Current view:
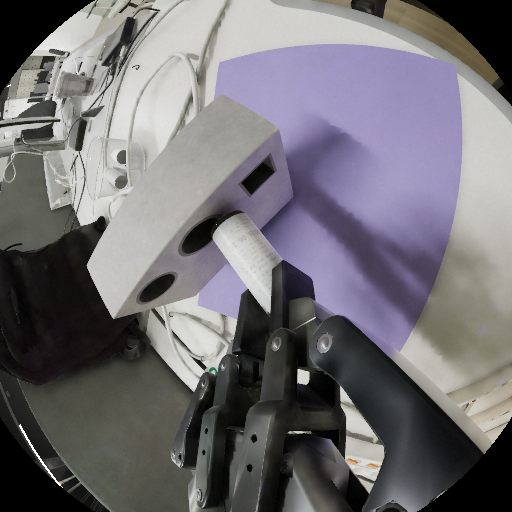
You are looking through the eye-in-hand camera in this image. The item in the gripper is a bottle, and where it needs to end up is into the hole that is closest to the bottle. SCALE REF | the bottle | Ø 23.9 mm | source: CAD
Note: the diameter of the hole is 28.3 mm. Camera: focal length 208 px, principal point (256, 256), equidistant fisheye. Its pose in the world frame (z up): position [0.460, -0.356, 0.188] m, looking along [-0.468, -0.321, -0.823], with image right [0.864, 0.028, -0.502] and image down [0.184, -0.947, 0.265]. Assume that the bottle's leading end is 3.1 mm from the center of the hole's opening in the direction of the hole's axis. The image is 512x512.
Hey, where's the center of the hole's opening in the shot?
(202, 236)

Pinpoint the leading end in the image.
(226, 223)

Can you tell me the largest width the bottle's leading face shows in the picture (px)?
40 px

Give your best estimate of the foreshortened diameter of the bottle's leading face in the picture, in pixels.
17 px

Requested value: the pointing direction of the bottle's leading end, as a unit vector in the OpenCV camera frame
[-0.59, -0.77, 0.22]

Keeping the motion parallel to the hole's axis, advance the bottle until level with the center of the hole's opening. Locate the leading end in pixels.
(223, 219)

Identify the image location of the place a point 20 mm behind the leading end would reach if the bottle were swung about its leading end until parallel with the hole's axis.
(249, 247)

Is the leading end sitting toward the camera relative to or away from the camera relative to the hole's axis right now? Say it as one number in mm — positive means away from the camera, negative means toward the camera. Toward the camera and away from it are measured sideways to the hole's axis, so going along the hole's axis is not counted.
3

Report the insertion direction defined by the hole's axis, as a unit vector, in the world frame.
[-0.80, 0.60, 0.00]

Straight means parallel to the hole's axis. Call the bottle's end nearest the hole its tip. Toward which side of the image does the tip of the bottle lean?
Right

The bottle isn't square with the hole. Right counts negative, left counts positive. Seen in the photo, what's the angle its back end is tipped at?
5.8°

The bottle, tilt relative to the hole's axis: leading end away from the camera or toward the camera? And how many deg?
Away, 2.0°

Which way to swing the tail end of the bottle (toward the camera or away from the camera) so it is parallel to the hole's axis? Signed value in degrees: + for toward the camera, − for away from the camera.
-2.0
